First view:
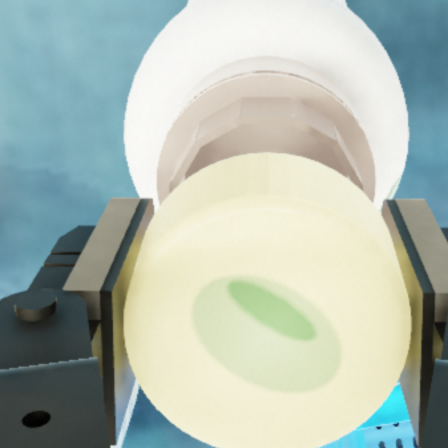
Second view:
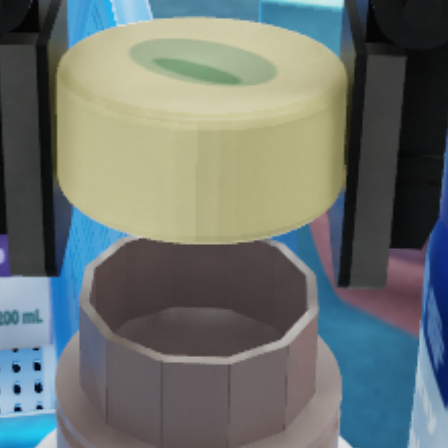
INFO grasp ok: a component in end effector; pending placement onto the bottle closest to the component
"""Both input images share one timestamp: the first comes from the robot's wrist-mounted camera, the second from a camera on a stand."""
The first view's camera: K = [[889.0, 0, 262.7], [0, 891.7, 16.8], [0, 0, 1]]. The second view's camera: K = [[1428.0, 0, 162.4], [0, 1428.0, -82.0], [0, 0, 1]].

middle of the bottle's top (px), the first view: (266, 210)
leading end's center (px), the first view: (267, 269)
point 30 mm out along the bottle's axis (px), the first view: (266, 285)
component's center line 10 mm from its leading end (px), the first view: (267, 303)
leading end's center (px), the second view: (199, 180)
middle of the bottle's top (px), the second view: (198, 288)
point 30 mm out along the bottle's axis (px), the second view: (201, 99)
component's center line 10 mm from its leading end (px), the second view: (200, 114)
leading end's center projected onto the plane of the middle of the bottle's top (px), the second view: (198, 271)
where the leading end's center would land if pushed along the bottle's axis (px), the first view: (267, 233)
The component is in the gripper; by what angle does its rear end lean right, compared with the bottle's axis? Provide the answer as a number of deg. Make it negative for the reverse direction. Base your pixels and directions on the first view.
0
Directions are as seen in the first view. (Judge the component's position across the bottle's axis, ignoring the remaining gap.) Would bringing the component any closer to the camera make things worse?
No
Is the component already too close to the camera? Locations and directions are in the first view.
No
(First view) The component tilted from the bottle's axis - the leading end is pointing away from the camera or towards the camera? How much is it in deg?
5° towards
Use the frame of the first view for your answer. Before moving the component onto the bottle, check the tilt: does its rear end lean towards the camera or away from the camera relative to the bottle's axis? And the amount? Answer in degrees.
5° away
